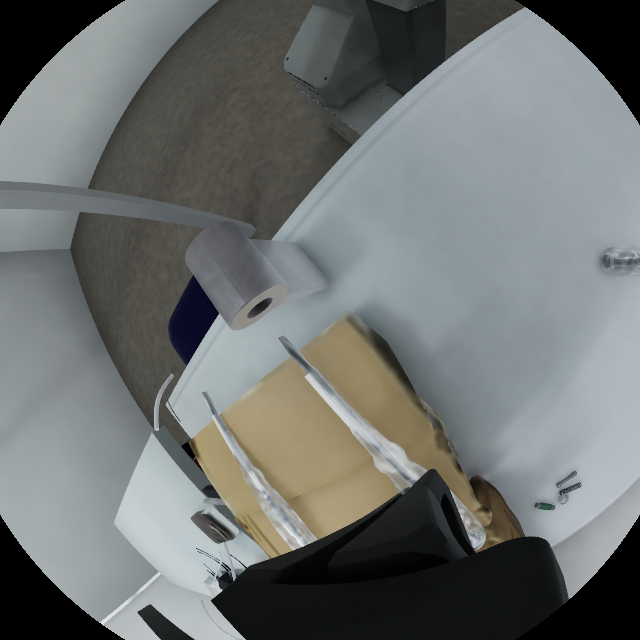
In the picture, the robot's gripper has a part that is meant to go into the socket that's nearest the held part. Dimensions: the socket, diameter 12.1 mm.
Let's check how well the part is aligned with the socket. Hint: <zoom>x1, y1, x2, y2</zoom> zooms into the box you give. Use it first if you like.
<zoom>230, 270, 390, 430</zoom>
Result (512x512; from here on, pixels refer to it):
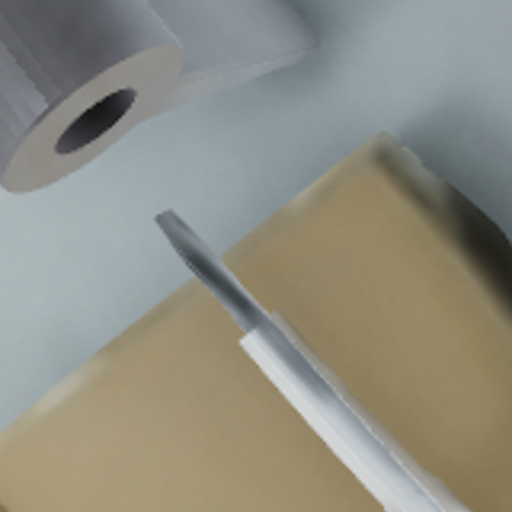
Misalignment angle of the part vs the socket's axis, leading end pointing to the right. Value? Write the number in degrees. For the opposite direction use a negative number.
-1
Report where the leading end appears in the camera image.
[162, 213]
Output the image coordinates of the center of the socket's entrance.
[96, 122]
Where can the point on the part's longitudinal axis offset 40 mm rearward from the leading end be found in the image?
[389, 472]
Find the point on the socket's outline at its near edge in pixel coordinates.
[86, 109]
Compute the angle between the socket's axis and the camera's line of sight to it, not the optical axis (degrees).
73 deg
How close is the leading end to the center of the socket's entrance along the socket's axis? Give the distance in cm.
1.4 cm
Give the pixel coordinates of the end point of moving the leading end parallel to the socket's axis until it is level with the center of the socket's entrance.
[92, 124]
